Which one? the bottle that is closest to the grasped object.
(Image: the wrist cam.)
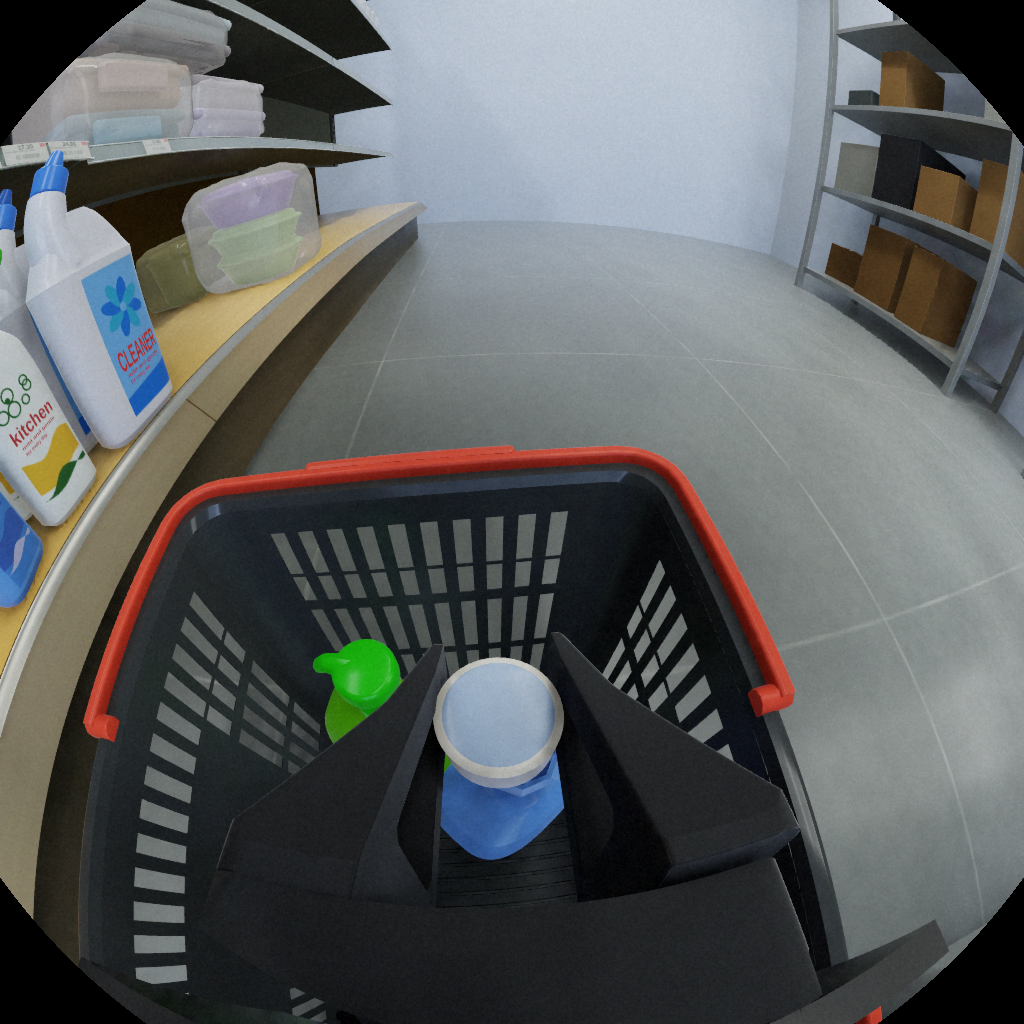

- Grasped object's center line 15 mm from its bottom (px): [498, 721]
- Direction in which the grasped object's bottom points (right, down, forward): [-0.01, 0.69, 0.72]
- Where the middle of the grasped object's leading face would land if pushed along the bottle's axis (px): [500, 753]
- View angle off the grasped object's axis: 14 degrees
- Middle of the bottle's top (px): [521, 752]
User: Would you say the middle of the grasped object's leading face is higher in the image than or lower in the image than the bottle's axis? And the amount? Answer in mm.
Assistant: 0.3 mm lower
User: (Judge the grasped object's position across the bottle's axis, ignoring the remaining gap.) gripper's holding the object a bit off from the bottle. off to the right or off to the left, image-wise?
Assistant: to the left
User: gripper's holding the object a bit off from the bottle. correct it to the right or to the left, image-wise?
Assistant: to the right
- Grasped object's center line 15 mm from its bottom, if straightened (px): [498, 719]
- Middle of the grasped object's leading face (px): [499, 736]
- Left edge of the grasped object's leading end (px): [444, 734]
